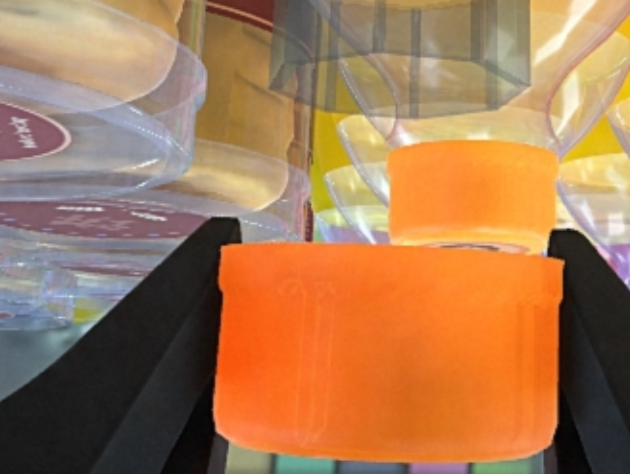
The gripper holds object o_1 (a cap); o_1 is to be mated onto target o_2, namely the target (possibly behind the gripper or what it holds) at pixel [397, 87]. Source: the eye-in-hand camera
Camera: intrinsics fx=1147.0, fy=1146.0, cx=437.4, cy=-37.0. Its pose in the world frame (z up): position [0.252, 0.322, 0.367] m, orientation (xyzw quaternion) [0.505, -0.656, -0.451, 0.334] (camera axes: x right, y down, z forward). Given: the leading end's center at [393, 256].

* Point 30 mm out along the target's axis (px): [387, 412]
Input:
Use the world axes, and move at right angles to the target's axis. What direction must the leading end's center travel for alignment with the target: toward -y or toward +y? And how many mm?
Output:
1 mm +y
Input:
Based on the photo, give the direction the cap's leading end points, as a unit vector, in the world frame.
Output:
[0.06, -0.04, -1.00]
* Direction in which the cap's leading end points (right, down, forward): [0.04, -0.95, 0.30]
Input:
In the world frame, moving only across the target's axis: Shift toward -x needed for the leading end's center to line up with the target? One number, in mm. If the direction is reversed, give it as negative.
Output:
2
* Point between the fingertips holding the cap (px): [394, 270]
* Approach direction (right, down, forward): [0.02, -0.93, 0.37]
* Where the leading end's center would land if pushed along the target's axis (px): [398, 82]
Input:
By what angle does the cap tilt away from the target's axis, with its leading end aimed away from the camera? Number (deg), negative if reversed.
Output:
-4
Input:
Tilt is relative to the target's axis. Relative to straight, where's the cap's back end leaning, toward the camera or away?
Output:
It's leaning away from the camera.
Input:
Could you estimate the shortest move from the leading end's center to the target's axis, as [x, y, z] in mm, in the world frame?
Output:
[-2.0, 0.7, 0.0]
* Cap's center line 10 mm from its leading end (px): [387, 371]
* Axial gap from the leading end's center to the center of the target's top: 17 mm
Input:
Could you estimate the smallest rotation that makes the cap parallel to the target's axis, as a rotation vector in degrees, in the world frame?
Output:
[2, 4, 0]
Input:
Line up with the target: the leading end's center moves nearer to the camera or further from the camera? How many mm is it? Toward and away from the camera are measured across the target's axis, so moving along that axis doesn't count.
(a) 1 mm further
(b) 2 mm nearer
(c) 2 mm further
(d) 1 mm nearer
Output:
c
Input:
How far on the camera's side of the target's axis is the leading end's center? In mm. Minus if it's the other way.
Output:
2
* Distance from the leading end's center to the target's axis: 2 mm
